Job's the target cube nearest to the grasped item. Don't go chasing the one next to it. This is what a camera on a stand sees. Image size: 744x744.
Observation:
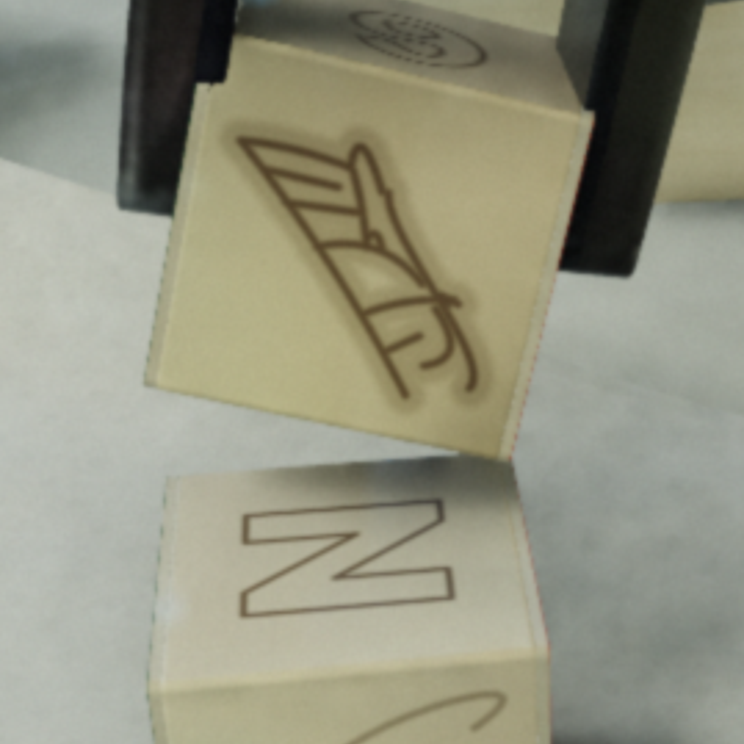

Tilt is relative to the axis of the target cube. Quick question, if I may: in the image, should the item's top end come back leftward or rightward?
It should come back 15° leftward.

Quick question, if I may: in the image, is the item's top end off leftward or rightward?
It is off 15° rightward.

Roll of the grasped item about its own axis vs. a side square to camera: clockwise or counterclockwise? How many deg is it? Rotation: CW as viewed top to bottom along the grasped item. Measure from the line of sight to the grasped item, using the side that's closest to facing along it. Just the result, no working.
1° clockwise

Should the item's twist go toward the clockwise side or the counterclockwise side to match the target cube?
counterclockwise

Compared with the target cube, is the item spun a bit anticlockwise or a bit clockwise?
clockwise

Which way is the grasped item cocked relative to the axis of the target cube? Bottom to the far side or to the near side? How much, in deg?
6° to the near side

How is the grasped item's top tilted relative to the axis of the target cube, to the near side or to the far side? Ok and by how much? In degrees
6° to the far side

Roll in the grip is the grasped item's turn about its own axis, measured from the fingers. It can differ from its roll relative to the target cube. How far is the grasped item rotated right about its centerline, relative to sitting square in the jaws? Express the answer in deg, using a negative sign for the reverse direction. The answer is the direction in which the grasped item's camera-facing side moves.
-6

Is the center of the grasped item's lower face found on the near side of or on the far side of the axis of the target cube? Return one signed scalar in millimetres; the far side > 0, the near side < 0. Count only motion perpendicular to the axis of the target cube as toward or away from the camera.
18.5

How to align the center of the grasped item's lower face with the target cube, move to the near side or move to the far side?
Near side
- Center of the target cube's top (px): [345, 555]
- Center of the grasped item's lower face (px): [346, 363]
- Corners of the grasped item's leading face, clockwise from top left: [204, 273], [514, 341], [509, 466], [142, 389]
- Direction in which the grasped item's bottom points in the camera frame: [-0.25, 0.91, 0.33]
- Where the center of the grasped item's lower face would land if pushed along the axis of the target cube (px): [351, 437]
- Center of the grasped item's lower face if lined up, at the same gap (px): [340, 476]
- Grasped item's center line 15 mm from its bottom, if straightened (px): [335, 206]
